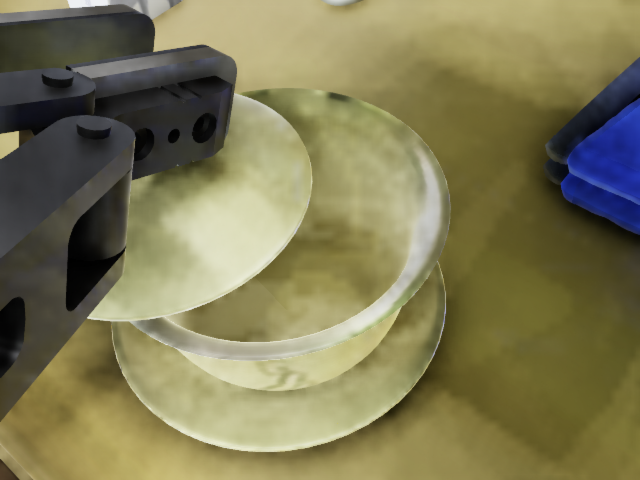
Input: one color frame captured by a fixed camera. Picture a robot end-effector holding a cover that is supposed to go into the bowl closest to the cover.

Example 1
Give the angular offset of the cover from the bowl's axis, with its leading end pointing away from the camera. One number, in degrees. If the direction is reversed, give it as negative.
-1
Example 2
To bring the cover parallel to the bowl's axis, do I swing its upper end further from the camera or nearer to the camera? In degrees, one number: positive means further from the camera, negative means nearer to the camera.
-1
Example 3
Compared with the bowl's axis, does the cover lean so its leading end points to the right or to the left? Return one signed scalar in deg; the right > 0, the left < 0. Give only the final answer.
2
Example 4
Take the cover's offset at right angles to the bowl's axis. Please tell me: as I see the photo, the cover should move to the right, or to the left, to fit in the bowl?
To the right
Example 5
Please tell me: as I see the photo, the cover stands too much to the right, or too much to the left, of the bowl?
Too much to the left
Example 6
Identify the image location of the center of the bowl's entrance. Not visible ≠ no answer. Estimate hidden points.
(265, 202)
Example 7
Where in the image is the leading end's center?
(157, 192)
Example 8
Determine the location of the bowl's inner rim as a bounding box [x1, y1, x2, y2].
[97, 95, 433, 344]
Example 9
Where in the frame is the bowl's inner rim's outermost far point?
(233, 99)
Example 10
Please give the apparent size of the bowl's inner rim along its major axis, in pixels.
338
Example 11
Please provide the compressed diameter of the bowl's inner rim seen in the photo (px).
248
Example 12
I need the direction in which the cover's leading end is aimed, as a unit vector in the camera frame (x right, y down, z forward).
[0.10, 0.65, 0.75]
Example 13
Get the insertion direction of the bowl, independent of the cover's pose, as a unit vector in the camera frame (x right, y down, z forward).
[0.06, 0.64, 0.77]
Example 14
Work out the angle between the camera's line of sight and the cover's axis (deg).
47
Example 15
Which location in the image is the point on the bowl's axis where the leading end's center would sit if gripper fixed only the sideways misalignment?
(261, 177)
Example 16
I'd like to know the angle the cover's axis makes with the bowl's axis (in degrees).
2
